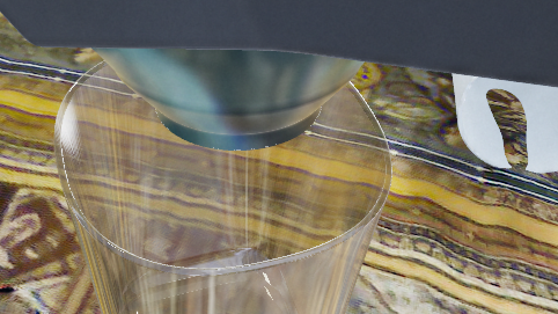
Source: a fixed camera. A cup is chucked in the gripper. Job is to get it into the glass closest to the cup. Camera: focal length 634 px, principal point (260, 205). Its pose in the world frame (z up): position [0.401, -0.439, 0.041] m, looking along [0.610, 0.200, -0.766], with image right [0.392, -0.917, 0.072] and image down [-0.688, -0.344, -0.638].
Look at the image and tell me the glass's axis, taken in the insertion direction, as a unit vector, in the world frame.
[0.00, 0.00, -1.00]
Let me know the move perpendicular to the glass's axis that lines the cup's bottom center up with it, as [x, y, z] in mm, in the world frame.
[-2.5, 1.9, 0.0]
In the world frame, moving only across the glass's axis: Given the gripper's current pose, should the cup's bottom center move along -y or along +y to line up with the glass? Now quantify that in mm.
+y, 1.9 mm
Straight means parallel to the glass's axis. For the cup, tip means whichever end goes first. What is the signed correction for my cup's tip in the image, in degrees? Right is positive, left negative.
-4°
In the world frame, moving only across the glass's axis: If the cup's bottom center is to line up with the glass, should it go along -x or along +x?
-x
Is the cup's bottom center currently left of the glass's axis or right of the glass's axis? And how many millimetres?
Right, 2.7 mm
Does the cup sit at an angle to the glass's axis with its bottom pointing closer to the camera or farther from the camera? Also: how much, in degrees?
Closer, 7 degrees
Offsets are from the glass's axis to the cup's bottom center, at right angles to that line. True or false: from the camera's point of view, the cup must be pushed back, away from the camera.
False
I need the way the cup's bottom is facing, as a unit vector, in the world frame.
[-0.09, -0.11, -0.99]
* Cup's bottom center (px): (238, 100)
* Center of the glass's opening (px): (223, 133)
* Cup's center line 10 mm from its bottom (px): (237, 55)
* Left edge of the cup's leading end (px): (155, 100)
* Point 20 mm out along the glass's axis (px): (226, 53)
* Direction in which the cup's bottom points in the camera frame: [-0.01, 0.73, 0.68]
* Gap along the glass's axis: 7.8 mm
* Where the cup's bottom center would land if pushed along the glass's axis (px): (236, 128)
